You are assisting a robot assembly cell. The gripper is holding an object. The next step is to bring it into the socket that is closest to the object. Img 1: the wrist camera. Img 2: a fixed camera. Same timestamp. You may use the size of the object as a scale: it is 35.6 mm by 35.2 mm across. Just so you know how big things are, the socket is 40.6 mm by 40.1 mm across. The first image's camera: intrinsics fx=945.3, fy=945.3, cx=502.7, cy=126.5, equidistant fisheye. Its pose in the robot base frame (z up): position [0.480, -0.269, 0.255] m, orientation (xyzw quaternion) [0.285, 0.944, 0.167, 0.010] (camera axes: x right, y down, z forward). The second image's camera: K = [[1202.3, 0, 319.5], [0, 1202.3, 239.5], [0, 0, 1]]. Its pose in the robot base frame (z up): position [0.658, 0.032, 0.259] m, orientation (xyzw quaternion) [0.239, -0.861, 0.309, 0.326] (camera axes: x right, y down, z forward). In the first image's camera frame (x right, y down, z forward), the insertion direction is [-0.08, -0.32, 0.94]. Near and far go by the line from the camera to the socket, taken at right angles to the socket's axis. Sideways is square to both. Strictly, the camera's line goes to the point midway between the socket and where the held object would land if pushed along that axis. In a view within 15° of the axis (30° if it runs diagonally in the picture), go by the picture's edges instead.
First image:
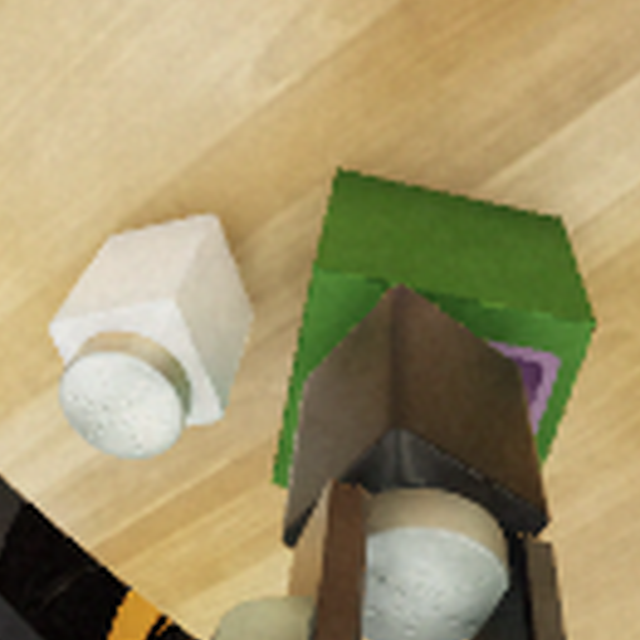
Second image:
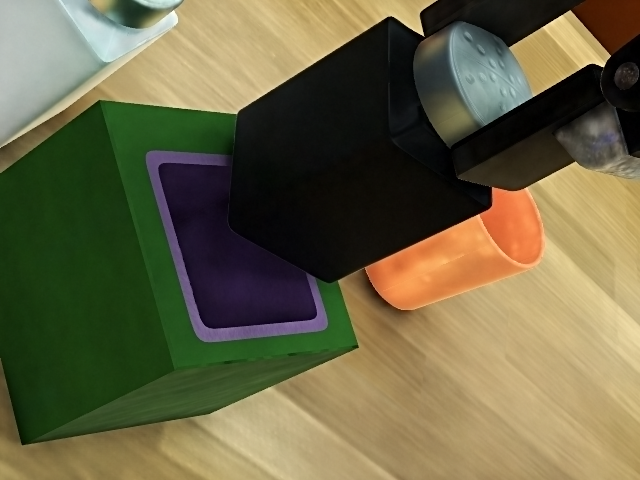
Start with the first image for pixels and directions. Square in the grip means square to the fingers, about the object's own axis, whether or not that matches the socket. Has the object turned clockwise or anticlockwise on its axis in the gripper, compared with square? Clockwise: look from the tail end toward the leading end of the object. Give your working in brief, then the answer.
Across its leading end, its midline runs from (346, 332) to (473, 416)
Square in the fingers, that would run from (334, 349) to (485, 400)
So it's rolled about 17° clockwise
Answer: clockwise
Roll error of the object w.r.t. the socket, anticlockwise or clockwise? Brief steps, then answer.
Across its leading end, its midline runs from (346, 332) to (473, 416)
Matched to the socket, that would run from (331, 360) to (490, 389)
So it's rolled about 26° clockwise
Answer: clockwise
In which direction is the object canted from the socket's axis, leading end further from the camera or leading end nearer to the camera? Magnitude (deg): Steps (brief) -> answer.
Leading end at (411, 375)
50 mm back along its center line: (415, 532)
If it were straight, that would be at (410, 531)
The difference has a component of 1.1 px further from the camera
At about 4.06 px/mm, that's 1.1 / 4.06 = 0.3 mm
Its tail end leans asin(0.3 / 50) = 0° that way
Answer: 0 degrees
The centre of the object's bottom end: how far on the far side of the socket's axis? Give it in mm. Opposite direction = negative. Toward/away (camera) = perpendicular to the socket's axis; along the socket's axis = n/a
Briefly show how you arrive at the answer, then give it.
The first image: leading end at (411, 375), socket at (439, 417)
The second image: leading end at (281, 199), socket at (240, 243)
Let g be the gap along the axis, d the offset away from the first image's camera, and s the offset to the right in the first image
s ≈ -6.1 mm
In the first image it looks -9.4 mm out along the axis: 0.59 g + 0.8 d + 0.02 s = -9.4
In the second image it looks 14.0 mm out along the axis: 0.77 g - 0.64 d - 0.06 s = 14.0
Solving: g = 5.0 mm, d = -15.3 mm
Answer: -15.3
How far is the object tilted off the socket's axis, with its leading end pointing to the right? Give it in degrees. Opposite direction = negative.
-1
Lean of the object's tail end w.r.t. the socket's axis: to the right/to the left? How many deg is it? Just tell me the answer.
1 degree right
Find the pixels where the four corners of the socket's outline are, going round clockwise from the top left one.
(370, 328), (547, 363), (500, 494), (337, 466)
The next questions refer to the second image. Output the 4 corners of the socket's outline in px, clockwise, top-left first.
(154, 161), (273, 168), (320, 319), (203, 330)
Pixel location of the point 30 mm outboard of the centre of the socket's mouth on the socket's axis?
(331, 192)
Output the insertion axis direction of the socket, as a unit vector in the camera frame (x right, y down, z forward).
[-0.71, 0.38, 0.60]
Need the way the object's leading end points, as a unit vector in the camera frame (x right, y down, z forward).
[-0.71, 0.36, 0.60]
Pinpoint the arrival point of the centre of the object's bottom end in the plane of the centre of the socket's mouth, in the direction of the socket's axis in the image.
(267, 207)
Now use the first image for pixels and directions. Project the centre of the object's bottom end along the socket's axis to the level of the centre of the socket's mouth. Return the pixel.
(411, 363)
